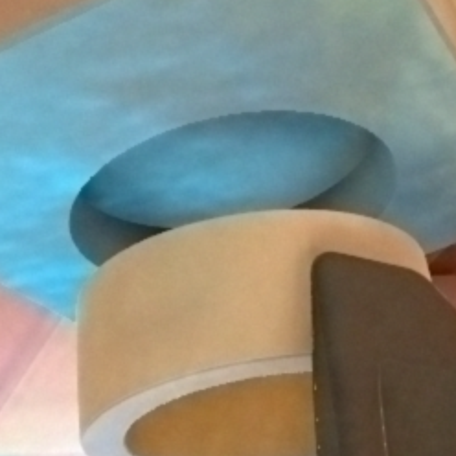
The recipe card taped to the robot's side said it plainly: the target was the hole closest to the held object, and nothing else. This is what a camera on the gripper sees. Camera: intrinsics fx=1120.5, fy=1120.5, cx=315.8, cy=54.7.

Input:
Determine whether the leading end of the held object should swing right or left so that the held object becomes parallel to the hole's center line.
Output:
Left
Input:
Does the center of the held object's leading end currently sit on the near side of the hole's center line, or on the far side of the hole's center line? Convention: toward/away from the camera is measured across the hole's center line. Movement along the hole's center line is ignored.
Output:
Near side
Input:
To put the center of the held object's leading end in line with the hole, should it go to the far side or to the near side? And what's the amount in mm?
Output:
3.5 mm to the far side
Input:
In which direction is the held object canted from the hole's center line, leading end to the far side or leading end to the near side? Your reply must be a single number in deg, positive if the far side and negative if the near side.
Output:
-2
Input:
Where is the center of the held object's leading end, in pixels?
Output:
[254, 292]
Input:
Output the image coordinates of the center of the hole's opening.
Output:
[237, 207]
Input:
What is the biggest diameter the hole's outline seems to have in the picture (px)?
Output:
334
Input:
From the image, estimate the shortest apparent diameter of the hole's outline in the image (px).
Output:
166
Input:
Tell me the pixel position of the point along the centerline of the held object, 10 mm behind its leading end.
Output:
[265, 378]
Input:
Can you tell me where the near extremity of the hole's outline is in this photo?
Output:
[220, 116]
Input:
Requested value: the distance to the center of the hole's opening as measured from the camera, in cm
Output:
14.0 cm
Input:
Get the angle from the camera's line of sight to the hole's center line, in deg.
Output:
60
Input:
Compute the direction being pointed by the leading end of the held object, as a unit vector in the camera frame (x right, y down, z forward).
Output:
[-0.15, -0.81, 0.57]
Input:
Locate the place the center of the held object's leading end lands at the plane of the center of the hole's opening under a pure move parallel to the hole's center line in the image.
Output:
[236, 193]
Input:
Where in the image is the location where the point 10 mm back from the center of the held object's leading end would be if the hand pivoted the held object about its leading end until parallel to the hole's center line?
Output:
[270, 376]
